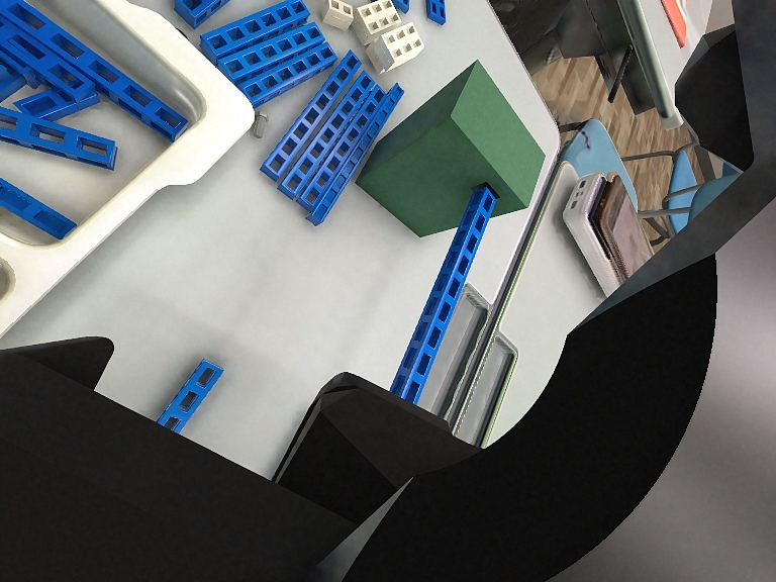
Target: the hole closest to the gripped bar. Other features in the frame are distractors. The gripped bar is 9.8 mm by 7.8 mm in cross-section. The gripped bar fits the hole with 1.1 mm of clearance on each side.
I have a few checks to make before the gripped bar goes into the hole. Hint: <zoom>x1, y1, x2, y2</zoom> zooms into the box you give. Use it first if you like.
<zoom>430, 160, 550, 280</zoom>
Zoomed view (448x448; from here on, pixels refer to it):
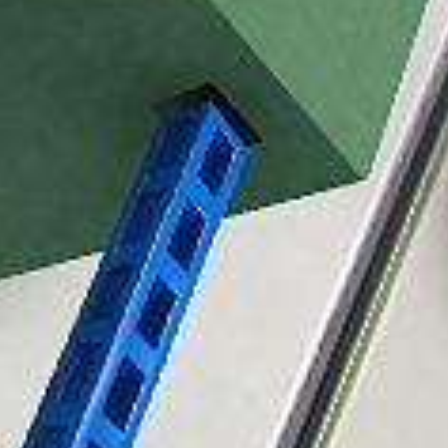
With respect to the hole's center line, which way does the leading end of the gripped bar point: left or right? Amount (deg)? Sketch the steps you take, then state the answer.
Leading end at (205, 132)
30 mm back along its center line: (127, 321)
If it were straight, that would be at (130, 322)
The difference has a component of 2.6 px left
At about 8.33 px/mm, that's 2.6 / 8.33 = 0.3 mm
Its back end leans asin(0.3 / 30) = 1° that way, so its leading end points right
=> right, 1°
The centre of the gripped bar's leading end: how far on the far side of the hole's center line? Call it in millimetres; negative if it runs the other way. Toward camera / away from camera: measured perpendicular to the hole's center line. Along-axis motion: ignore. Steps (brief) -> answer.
Leading end at (205, 132), hole at (206, 123)
Gap along the axis ≈ 3.7 mm
Pushed straight in, it lands at (213, 111)
Its miss has a component of 14.2 px toward the camera
Scale that way ≈ 5.23 px/mm
Offset = 14.2 / 5.23 = 2.7 mm
=> -2.7
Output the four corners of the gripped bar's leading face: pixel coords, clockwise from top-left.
(160, 114), (212, 99), (250, 151), (198, 163)
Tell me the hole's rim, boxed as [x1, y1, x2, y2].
[149, 81, 264, 162]
